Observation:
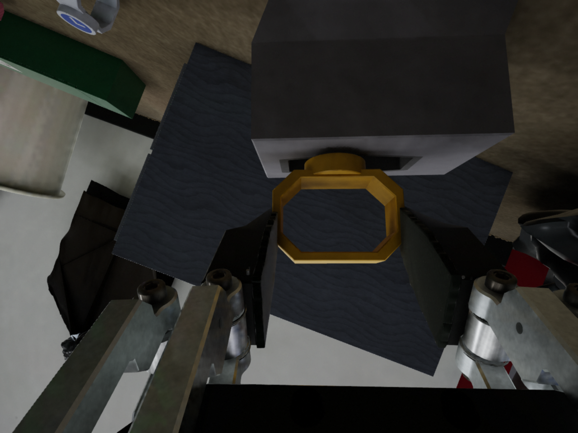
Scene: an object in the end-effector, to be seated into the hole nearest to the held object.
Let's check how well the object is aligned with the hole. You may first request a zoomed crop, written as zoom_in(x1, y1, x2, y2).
zoom_in(180, 40, 480, 340)
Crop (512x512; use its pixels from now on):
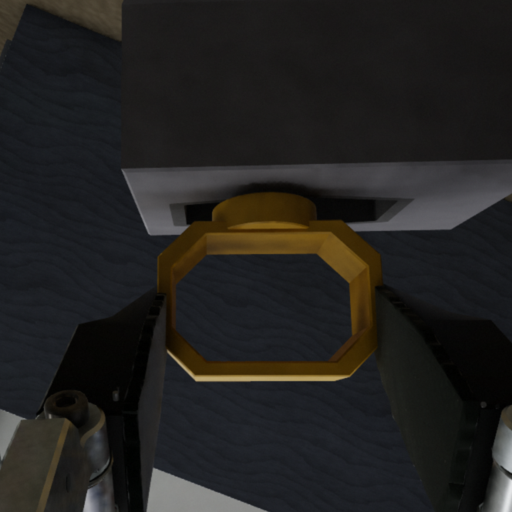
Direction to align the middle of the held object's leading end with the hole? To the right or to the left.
Right
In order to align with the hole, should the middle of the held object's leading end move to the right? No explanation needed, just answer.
Yes
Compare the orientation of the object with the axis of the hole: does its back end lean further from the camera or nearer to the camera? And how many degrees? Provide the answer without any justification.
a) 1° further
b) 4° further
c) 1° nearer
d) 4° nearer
d
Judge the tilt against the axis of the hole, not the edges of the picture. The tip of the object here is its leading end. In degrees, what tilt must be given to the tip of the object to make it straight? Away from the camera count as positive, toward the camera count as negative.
-4°
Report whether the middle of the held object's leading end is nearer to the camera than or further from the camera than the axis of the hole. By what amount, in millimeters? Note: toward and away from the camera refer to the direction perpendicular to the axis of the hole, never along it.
14.3 mm nearer
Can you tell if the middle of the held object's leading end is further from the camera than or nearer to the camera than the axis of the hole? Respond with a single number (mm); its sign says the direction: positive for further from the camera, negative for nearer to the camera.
-14.3
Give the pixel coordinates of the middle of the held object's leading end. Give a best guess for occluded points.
[263, 211]
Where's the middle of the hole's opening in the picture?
[285, 213]
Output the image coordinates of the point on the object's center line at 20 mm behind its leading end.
[265, 294]
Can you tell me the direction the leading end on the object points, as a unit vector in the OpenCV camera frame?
[0.00, -0.98, 0.20]
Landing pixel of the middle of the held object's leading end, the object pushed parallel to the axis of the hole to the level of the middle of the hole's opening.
[263, 197]
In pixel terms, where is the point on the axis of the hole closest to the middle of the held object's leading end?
[285, 225]
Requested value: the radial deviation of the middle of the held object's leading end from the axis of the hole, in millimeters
15.2
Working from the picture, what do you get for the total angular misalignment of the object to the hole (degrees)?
4
